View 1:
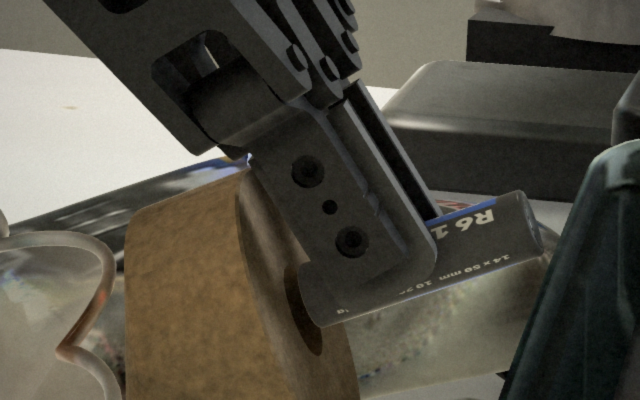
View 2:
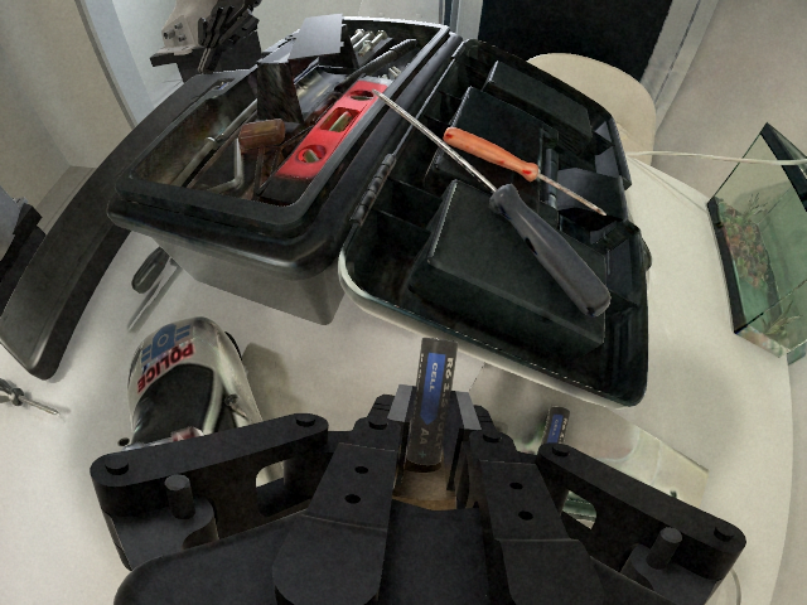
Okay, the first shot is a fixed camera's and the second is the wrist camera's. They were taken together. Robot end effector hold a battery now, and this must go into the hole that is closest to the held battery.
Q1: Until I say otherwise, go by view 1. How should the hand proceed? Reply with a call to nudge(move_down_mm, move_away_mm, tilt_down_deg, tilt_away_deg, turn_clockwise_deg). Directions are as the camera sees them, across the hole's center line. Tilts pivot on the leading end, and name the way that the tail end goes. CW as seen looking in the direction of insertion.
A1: nudge(2.3, 2.8, -1, 1, 0)
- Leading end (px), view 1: (305, 298)
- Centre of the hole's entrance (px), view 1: (303, 310)
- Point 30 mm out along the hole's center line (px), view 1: (437, 262)
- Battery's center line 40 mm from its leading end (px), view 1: (488, 236)
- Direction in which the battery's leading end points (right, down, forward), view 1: [-0.92, 0.32, 0.23]
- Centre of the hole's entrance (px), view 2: (417, 463)
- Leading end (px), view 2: (422, 461)
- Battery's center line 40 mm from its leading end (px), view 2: (437, 363)
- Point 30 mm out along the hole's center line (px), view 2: (425, 392)
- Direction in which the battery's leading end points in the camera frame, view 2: [-0.13, 0.99, -0.09]
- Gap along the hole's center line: 2.1 mm
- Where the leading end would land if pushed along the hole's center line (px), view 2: (422, 466)
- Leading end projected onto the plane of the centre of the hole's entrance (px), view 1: (296, 301)
